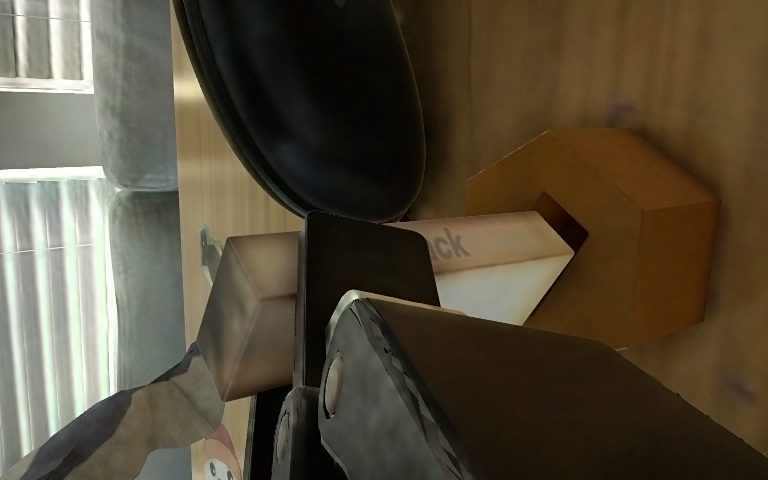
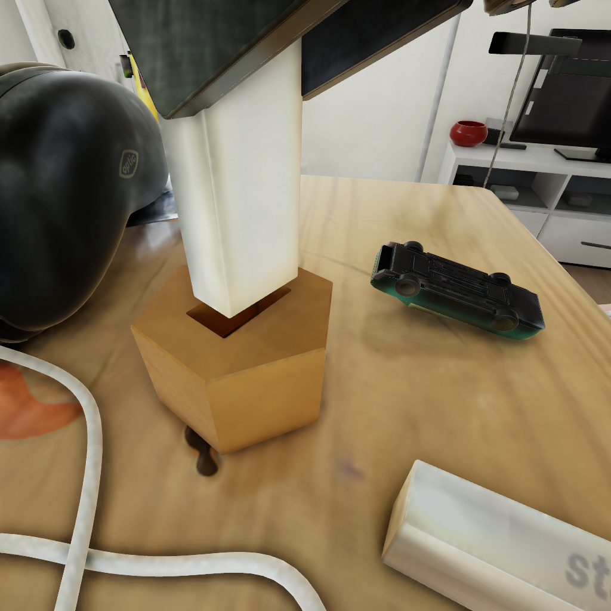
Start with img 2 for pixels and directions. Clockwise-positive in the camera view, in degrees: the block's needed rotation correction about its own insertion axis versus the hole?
-1.6°

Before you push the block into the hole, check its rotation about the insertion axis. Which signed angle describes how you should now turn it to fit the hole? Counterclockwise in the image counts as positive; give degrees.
+1.6°

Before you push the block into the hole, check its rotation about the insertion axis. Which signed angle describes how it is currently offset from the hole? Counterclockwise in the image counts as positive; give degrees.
-1.6°

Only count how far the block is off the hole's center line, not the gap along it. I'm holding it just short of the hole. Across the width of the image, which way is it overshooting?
To the right.

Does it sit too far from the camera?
No.

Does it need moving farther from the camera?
Yes.

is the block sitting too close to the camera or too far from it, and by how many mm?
too close to the camera, 3 mm
